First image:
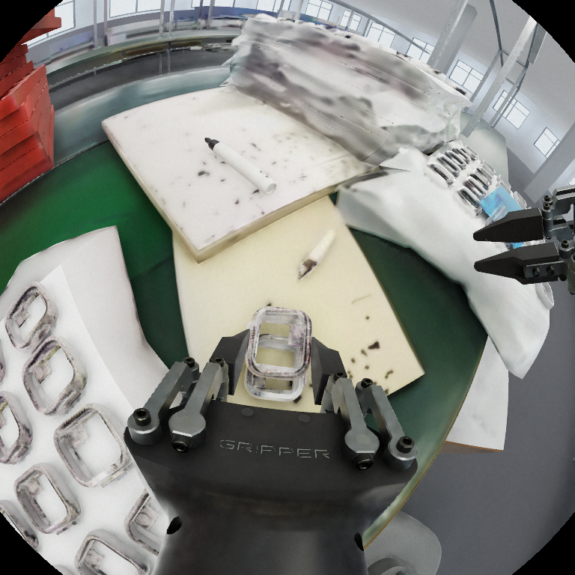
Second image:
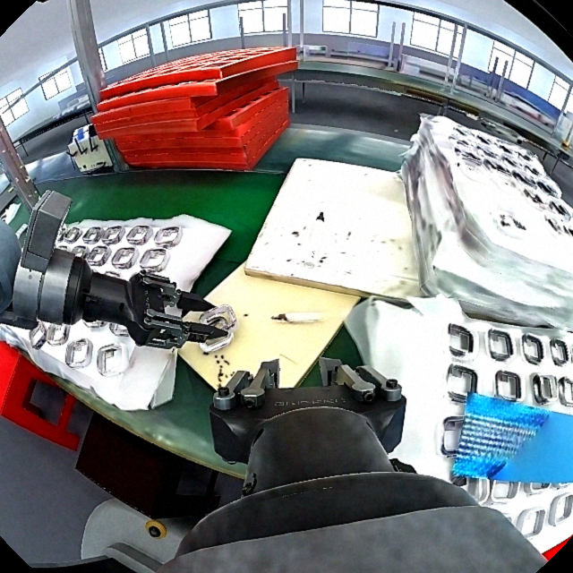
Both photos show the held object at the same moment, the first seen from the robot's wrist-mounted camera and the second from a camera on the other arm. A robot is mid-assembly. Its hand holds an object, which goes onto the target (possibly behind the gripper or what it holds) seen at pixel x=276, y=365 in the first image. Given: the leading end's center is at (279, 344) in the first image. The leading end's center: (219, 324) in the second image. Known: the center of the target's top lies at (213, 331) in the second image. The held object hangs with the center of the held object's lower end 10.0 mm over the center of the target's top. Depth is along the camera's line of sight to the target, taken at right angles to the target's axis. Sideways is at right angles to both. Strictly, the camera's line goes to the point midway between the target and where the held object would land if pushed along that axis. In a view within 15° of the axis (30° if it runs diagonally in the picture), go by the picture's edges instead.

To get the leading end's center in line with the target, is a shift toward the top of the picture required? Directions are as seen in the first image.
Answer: no

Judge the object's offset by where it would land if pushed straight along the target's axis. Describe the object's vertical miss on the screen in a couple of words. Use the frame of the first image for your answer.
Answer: Too far up
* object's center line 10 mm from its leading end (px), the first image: (280, 340)
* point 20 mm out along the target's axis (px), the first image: (281, 359)
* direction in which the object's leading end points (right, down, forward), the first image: [-0.09, 0.49, 0.87]
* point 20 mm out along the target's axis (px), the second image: (209, 325)
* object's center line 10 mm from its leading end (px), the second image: (217, 319)
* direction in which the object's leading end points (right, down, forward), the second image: [0.09, 0.66, 0.75]
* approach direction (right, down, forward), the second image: [0.02, 0.58, 0.81]
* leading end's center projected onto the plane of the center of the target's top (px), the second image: (221, 327)
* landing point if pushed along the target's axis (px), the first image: (276, 348)
